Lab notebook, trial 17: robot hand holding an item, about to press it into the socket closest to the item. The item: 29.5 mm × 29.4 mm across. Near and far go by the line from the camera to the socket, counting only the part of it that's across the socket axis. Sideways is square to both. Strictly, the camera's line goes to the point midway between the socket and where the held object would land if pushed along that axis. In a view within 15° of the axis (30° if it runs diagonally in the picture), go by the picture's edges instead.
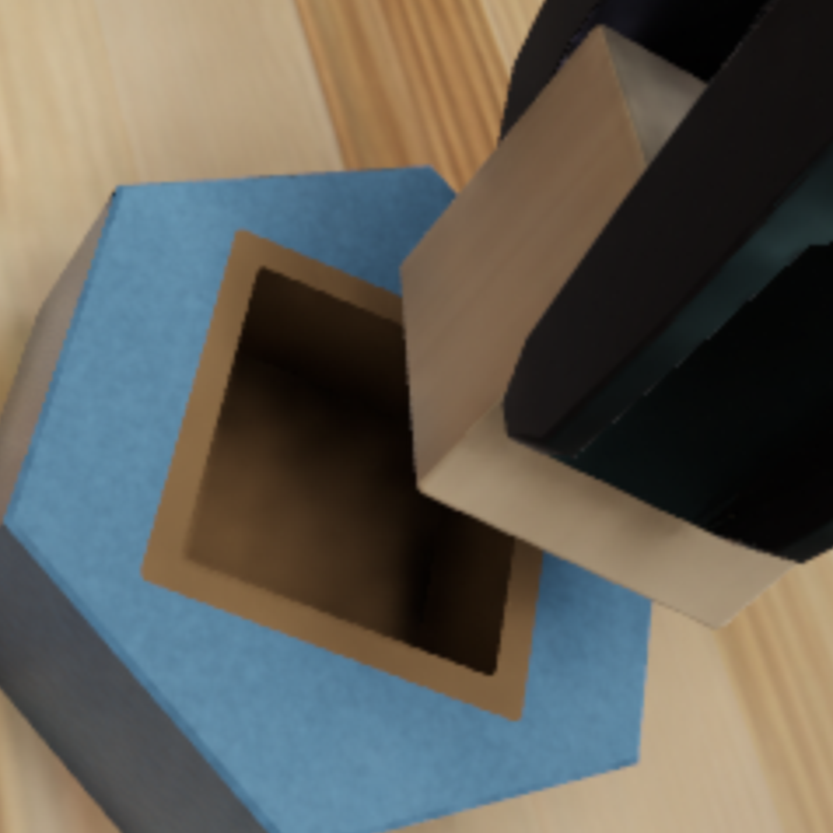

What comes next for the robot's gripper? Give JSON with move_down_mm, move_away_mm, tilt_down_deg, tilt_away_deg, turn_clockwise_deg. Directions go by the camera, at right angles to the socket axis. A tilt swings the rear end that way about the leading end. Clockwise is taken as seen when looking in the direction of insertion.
{"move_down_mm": -6.9, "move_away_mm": -5.4, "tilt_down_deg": 11, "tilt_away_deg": -22, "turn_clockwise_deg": 0}

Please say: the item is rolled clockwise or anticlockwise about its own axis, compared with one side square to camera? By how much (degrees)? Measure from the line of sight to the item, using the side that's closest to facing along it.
anticlockwise, 33 degrees
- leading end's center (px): [546, 438]
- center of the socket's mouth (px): [372, 463]
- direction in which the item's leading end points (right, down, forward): [-0.48, 0.70, 0.53]
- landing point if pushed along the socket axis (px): [453, 497]
